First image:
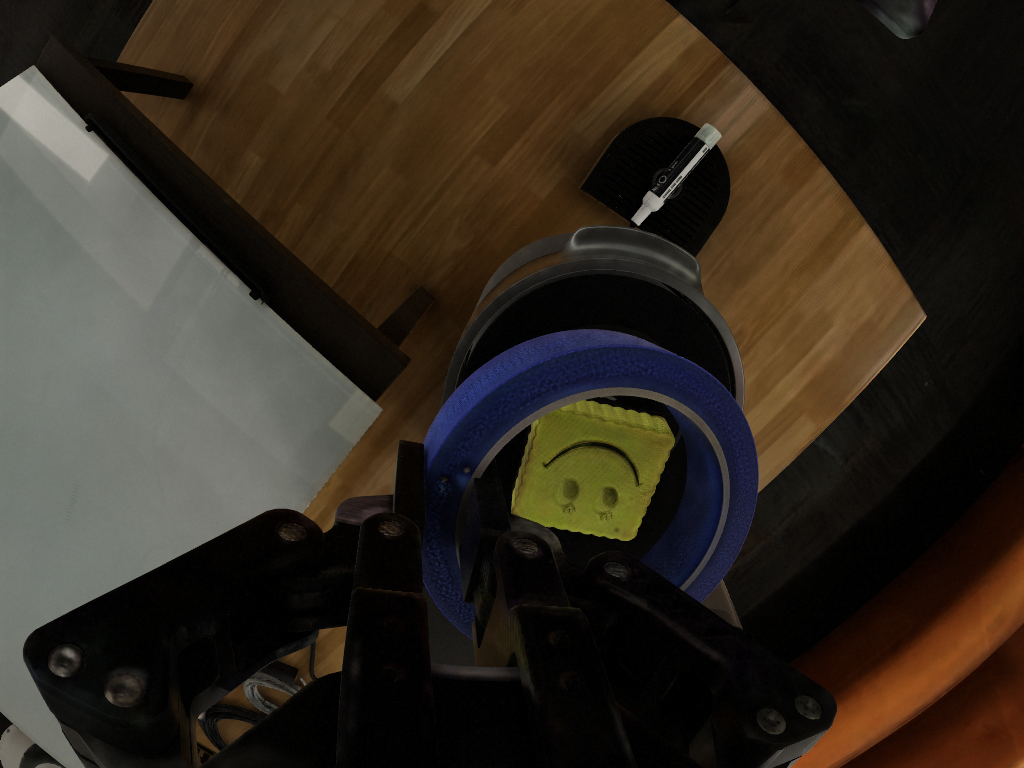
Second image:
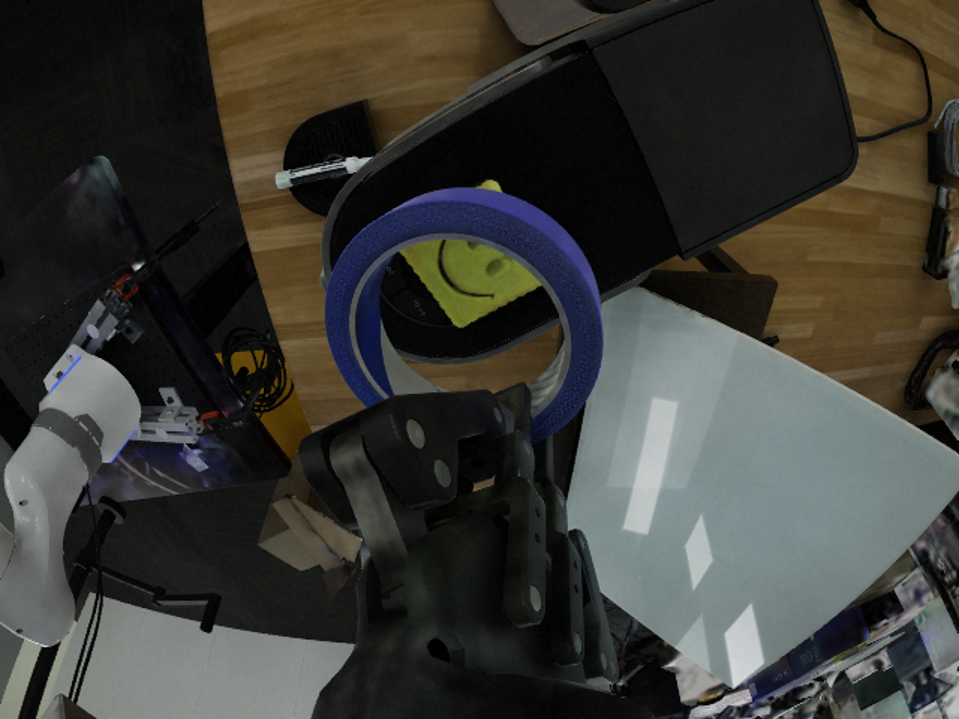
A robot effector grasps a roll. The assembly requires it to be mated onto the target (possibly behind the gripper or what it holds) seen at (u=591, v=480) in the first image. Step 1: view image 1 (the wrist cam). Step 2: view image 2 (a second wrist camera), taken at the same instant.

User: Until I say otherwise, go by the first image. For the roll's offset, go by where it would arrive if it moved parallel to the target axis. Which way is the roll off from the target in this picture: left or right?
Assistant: left
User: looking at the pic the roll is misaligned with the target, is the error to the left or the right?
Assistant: to the left
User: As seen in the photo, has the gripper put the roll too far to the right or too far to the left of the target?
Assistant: It has put it too far to the left.
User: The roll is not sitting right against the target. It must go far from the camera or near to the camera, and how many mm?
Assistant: Far from the camera, by 12.0 mm.
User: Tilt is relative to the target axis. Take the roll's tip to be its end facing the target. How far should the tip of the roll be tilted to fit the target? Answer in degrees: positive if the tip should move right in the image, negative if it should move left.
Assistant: +13°
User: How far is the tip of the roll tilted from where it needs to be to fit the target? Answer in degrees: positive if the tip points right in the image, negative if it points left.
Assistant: -13°
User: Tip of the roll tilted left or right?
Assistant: Left
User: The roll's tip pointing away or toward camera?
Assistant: away
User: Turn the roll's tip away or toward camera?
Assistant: toward
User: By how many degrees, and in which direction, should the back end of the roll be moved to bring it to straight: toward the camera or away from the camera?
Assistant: 4°, away from the camera
